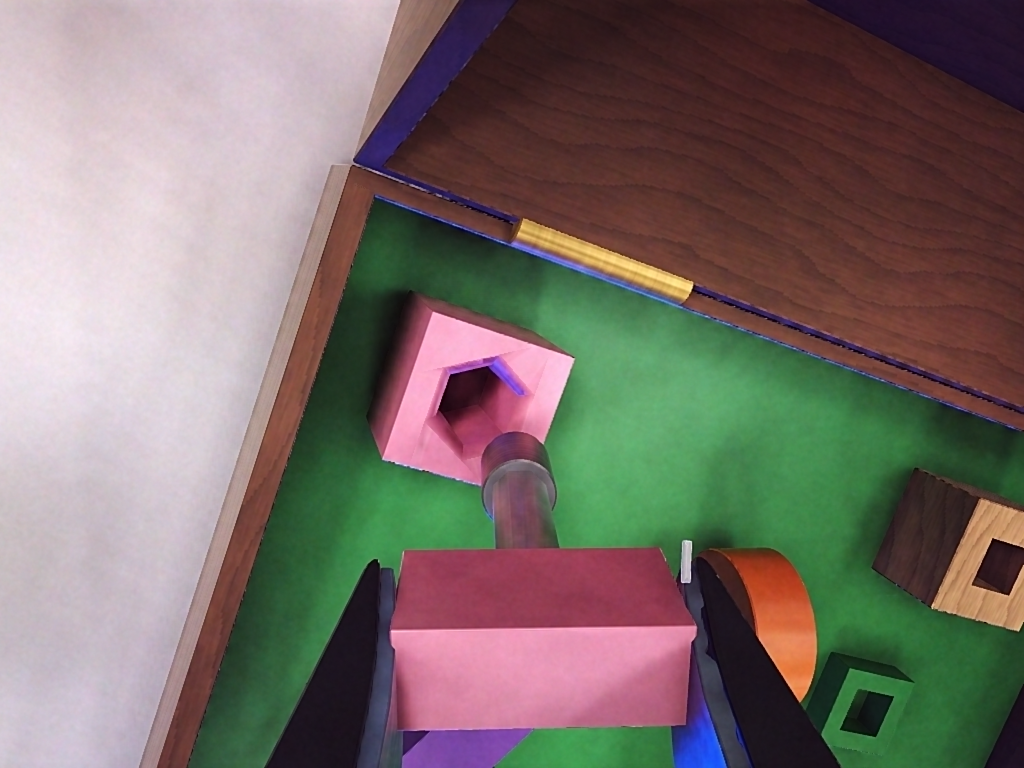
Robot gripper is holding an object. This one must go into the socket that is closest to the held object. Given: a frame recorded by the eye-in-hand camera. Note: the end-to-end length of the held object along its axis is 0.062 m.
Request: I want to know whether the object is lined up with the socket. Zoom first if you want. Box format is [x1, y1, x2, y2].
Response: [300, 340, 590, 630]
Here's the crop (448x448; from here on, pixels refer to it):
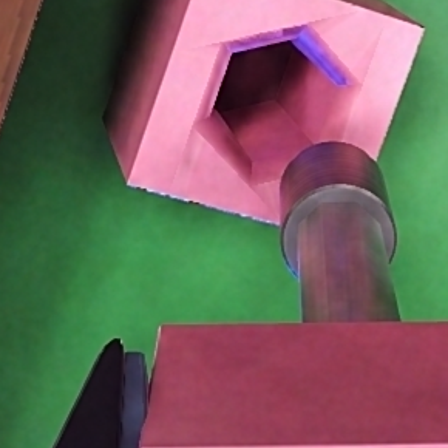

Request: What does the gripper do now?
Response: Tilt the object's rear end 12° to the right, pivoting on its leading end. Shift the object 5 mm to the left and 8 mm toward the top of the picture. Then slide it straight in.

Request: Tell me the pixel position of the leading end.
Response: (332, 191)

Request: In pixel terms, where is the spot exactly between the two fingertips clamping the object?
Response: (364, 377)

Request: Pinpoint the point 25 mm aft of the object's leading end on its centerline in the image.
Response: (345, 286)

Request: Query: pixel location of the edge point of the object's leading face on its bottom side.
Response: (332, 240)

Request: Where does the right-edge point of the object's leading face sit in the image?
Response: (385, 190)

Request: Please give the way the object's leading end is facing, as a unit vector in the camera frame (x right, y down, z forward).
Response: [-0.04, -0.26, 0.97]

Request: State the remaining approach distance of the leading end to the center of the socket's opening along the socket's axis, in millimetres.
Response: 5 mm

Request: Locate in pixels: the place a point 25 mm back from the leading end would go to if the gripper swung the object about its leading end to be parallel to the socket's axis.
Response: (404, 278)

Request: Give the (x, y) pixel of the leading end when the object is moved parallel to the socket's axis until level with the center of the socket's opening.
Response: (320, 176)
